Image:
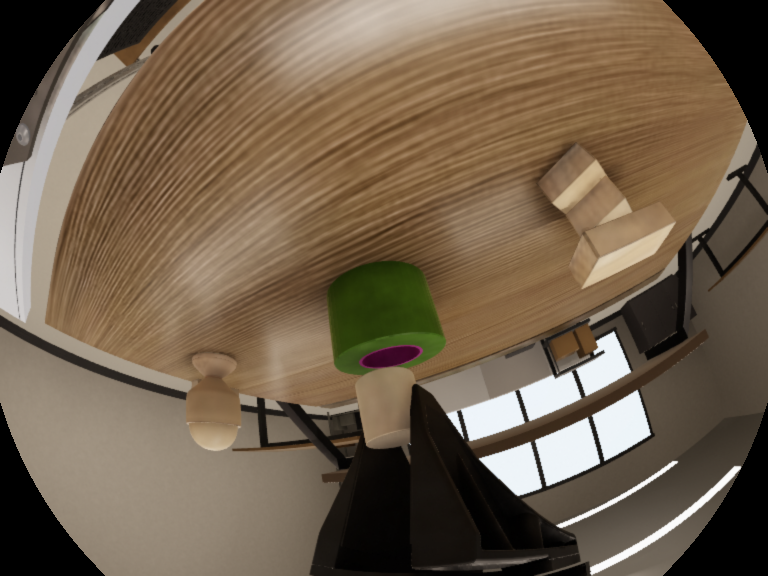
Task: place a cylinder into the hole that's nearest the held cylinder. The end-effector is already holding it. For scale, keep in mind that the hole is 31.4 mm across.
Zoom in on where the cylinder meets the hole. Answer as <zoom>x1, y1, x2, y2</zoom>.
<zoom>290, 320, 450, 480</zoom>
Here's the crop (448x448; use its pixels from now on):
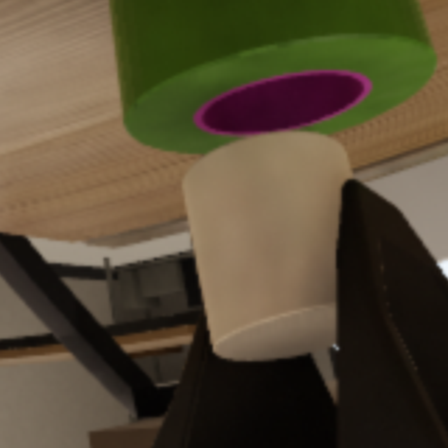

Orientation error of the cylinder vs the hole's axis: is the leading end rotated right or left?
Left

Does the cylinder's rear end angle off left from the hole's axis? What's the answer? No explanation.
No

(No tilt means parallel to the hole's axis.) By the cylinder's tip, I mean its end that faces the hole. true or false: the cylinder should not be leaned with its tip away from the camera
true

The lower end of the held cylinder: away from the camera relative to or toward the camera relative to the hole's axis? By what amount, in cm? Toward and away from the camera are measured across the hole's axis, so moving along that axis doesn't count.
Toward, 0.6 cm

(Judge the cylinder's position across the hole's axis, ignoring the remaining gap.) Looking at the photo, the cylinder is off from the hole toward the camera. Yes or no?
Yes

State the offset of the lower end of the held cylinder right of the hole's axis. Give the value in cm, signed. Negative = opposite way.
-0.6

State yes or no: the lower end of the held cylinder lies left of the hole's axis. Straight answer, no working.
Yes
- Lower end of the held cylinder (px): (265, 172)
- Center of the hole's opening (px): (283, 106)
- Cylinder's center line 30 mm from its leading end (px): (304, 332)
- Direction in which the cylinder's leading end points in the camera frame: [-0.21, -0.68, 0.70]
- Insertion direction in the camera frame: [-0.19, -0.83, 0.53]
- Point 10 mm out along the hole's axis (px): (294, 156)
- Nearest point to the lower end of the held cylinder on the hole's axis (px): (298, 172)
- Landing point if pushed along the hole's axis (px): (250, 103)
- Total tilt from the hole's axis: 13°
